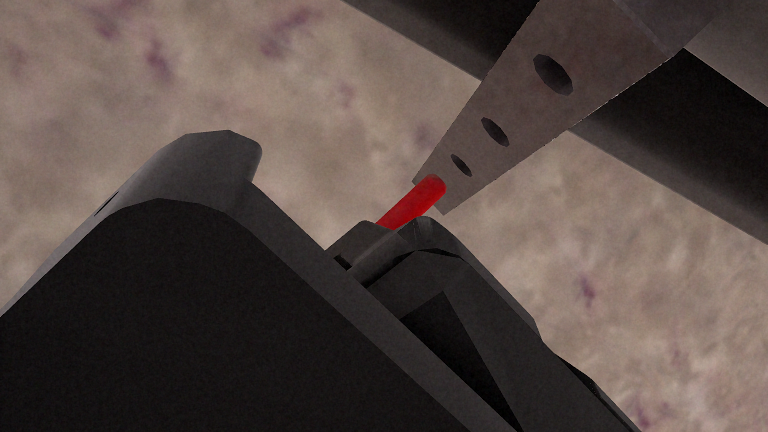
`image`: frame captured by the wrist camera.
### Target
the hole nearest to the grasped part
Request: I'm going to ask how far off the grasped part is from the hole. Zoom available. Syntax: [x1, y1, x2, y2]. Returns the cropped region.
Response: [400, 100, 570, 270]
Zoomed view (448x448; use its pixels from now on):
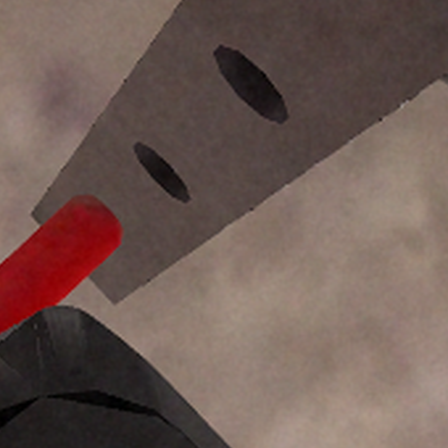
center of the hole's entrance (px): (250, 84)
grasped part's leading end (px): (108, 210)
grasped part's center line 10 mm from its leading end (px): (27, 285)
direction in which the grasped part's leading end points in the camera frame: [0.73, -0.67, 0.15]
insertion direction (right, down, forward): [0.73, -0.67, 0.13]
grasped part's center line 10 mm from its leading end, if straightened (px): (27, 285)
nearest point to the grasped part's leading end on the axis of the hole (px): (116, 209)
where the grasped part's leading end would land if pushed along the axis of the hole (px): (242, 87)
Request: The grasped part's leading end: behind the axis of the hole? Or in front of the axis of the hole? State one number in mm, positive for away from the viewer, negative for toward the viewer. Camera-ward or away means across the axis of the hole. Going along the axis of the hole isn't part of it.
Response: 2.1
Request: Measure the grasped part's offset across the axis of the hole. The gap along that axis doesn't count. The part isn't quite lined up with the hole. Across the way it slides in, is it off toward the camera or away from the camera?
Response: away
